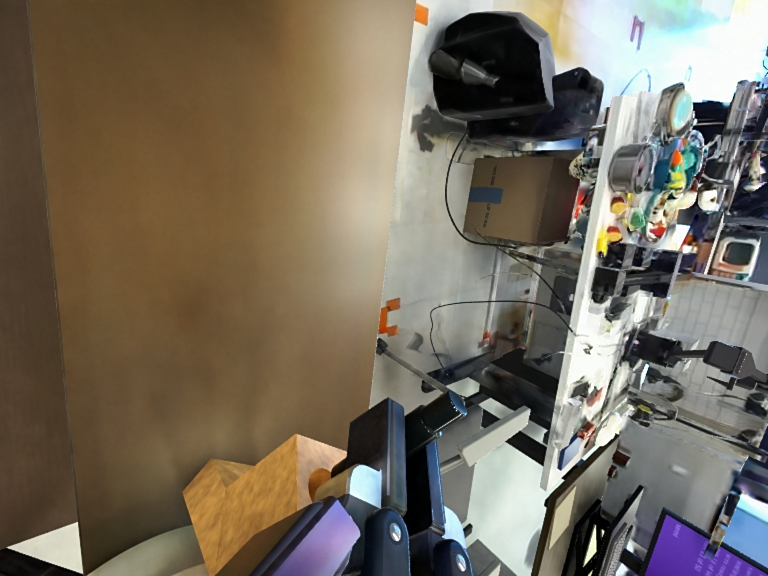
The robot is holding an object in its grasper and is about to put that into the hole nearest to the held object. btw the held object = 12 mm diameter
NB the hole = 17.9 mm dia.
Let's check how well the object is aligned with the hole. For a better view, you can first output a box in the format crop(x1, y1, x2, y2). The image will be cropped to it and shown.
crop(290, 400, 450, 560)
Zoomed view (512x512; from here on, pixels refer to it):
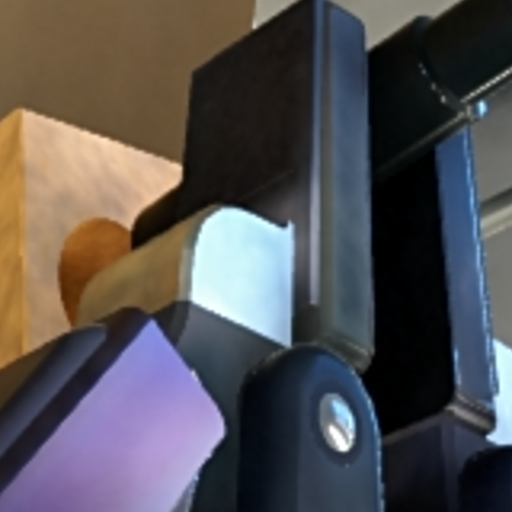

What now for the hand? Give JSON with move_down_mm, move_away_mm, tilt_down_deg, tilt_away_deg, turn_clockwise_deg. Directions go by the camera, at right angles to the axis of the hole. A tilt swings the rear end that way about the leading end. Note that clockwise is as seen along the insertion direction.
{"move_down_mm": 0.2, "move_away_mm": -1.9, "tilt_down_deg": 0, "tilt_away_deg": 2, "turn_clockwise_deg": 0}

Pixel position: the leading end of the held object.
(167, 256)

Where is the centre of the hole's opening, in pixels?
(116, 293)

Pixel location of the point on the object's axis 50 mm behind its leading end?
(490, 38)

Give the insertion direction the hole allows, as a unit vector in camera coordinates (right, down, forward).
[-0.72, 0.63, 0.29]

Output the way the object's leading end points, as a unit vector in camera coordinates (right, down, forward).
[-0.72, 0.62, 0.31]

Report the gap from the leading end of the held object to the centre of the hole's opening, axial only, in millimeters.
7 mm

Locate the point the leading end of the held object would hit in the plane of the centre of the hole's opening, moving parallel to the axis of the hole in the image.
(125, 285)
